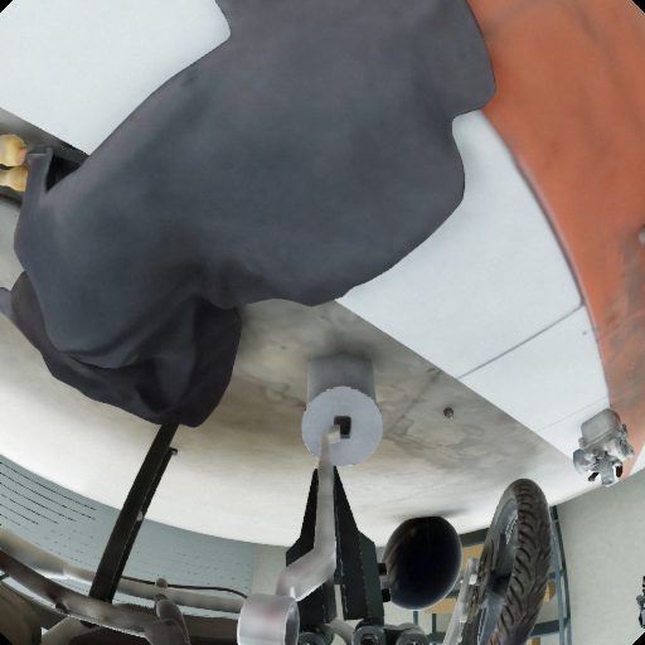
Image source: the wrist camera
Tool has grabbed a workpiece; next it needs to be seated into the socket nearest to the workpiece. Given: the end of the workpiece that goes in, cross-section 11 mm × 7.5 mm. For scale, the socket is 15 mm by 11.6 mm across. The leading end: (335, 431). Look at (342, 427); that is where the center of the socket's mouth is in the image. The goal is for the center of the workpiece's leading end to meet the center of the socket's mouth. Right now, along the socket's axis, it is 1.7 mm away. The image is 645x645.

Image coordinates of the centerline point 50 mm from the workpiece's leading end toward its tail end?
(336, 453)

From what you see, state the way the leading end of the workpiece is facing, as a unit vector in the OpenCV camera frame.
[0.02, 0.14, 0.99]

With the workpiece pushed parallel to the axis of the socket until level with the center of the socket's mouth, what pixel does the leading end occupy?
(335, 431)

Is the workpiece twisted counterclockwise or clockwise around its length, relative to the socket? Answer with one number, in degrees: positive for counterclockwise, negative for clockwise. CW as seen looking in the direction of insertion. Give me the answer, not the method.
4

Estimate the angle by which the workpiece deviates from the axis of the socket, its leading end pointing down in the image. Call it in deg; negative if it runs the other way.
-3

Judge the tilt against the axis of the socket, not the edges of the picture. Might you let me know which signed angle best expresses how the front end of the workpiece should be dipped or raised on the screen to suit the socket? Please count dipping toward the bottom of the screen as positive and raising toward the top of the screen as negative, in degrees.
+3°

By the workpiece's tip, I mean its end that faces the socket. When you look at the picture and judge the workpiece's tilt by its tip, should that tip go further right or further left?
The tip should go further right.

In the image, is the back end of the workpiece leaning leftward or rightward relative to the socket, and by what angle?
Rightward, 2°
